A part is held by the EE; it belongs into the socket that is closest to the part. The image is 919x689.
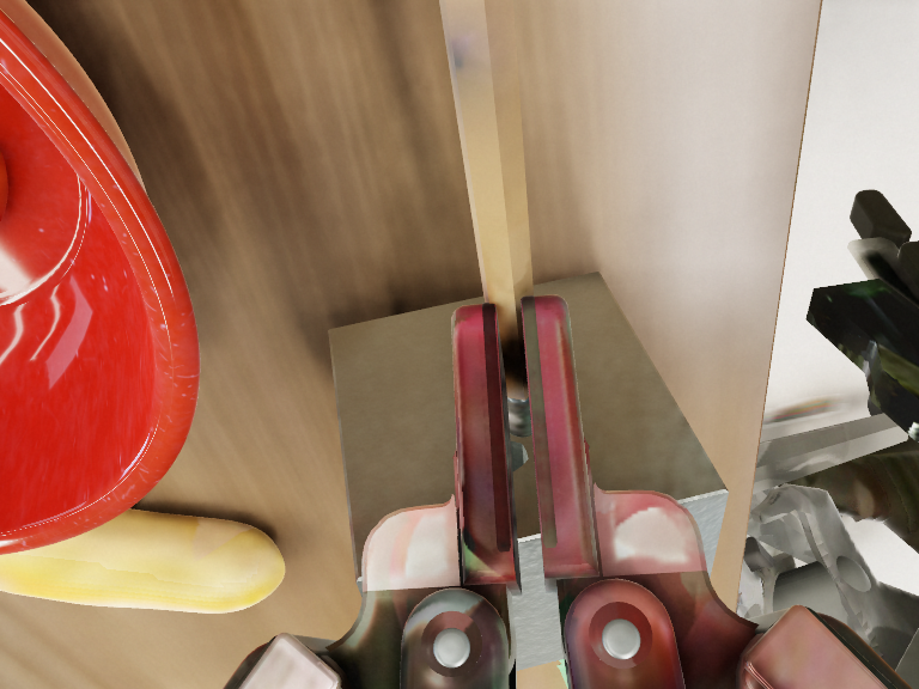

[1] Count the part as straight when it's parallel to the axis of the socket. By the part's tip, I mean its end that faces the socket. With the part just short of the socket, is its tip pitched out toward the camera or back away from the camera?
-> Back away from the camera
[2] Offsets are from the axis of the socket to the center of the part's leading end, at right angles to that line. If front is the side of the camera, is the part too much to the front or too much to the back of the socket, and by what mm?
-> Too much to the front, 2.2 mm.
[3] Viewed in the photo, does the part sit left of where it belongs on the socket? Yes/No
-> No
